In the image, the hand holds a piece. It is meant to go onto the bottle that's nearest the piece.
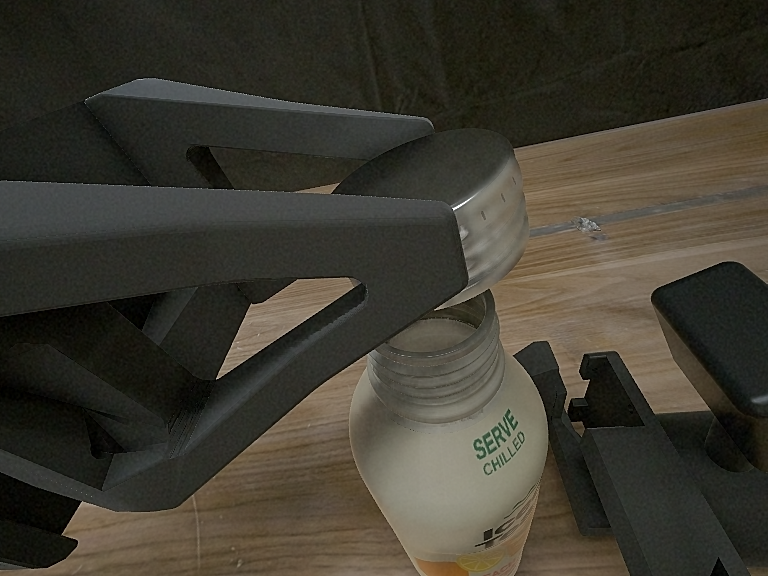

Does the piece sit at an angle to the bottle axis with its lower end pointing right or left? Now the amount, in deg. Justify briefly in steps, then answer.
Lower end at x=433, y=245
10 mm back along its center line: x=419, y=206
If it were straight, that would be at x=428, y=204
The difference has a component of 9.6 px left
At about 5.11 px/mm, that's 9.6 / 5.11 = 1.9 mm
Its top leans asin(1.9 / 10) = 11° that way, so its lower end points right
Answer: 11° right
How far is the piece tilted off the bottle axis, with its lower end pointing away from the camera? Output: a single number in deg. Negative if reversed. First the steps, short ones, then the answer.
If it were straight, the piece would be seen about 56° from end-on
It's seen about 56° from end-on
Its top leans 56 - 56 = 0°
Answer: 0
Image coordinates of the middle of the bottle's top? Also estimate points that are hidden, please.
x=424, y=304
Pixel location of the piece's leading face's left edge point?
x=352, y=271
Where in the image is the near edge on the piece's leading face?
x=444, y=308
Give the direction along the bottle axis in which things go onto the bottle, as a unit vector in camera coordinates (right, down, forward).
[0.19, 0.75, 0.64]
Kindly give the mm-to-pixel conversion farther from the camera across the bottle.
2.8
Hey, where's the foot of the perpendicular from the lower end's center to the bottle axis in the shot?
x=416, y=250
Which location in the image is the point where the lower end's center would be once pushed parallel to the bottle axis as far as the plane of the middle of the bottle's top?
x=439, y=300
